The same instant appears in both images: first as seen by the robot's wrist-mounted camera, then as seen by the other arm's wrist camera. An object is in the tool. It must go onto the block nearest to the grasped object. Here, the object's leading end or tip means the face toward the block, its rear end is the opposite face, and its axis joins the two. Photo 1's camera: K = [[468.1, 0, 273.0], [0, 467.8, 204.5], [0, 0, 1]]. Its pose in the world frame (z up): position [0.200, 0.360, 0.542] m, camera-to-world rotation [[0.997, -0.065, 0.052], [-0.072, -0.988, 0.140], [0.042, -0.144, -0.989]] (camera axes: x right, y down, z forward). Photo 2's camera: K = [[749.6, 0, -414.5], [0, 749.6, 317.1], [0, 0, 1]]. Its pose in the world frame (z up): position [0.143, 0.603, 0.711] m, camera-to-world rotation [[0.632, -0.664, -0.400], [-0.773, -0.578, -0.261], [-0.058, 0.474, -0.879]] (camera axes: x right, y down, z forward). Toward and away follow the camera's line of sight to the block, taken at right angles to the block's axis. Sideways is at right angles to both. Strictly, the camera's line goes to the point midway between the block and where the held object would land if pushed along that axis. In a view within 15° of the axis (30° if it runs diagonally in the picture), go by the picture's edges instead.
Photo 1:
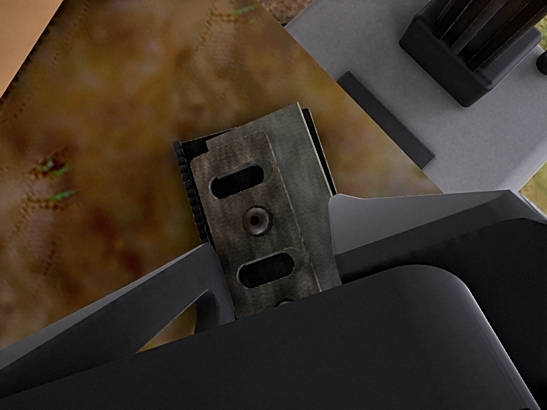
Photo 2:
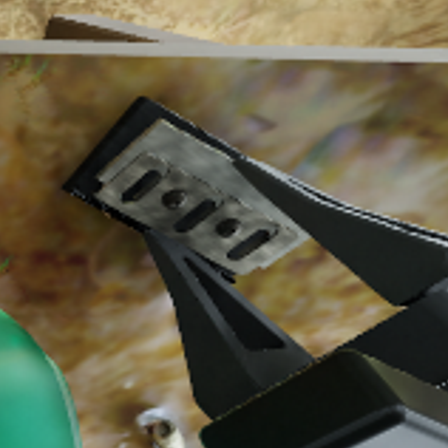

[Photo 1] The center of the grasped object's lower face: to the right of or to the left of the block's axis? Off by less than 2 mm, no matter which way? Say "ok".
ok

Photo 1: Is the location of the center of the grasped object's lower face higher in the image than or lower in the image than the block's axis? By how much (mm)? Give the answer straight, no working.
0.2 mm higher

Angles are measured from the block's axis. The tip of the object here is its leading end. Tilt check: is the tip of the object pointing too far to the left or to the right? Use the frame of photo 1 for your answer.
right

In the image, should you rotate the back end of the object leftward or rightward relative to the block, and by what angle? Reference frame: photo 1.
Rightward, 17°

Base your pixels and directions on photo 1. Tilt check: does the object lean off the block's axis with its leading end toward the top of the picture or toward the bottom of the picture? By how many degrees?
1° up

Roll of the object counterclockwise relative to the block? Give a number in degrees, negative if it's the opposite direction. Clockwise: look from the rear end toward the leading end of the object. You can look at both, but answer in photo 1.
0

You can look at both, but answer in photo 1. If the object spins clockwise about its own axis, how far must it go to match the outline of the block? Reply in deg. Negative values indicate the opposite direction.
0
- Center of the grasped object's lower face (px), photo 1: (289, 262)
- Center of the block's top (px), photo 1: (285, 264)
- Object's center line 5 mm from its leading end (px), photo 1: (284, 262)
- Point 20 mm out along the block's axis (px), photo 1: (290, 262)
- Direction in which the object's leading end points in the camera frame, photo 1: [0.25, 0.12, 0.96]
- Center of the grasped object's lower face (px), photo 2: (205, 200)
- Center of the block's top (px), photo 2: (190, 194)
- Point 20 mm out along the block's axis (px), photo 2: (224, 211)
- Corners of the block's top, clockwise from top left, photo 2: (146, 97), (317, 193), (230, 281), (65, 195)
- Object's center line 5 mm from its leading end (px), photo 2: (209, 207)
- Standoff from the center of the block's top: 8.4 mm
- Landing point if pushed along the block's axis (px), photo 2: (191, 193)
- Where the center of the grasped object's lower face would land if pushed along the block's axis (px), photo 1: (286, 263)
